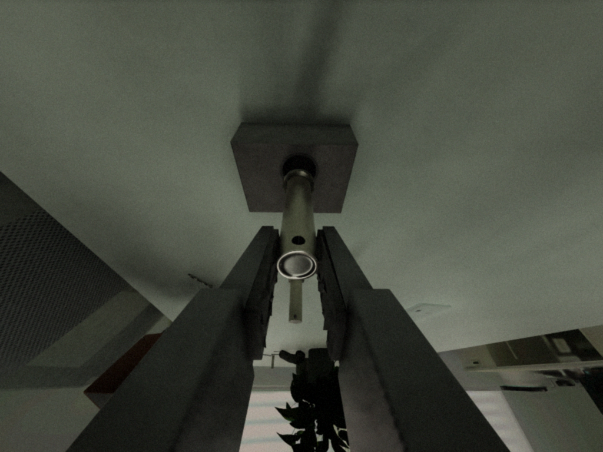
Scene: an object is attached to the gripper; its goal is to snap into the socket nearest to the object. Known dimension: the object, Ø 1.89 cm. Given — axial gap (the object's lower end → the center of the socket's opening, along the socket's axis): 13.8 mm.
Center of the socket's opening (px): (299, 171)
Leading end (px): (298, 184)
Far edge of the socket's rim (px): (298, 185)
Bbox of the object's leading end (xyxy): [282, 168, 314, 198]
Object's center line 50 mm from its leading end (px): (298, 238)
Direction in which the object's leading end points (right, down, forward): [-0.01, -0.59, 0.81]
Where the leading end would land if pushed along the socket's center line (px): (298, 171)
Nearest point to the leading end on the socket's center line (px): (298, 184)
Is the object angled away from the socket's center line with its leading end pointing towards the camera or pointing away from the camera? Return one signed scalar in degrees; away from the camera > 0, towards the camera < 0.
13
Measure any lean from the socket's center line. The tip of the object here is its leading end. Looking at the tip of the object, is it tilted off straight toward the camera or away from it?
Away
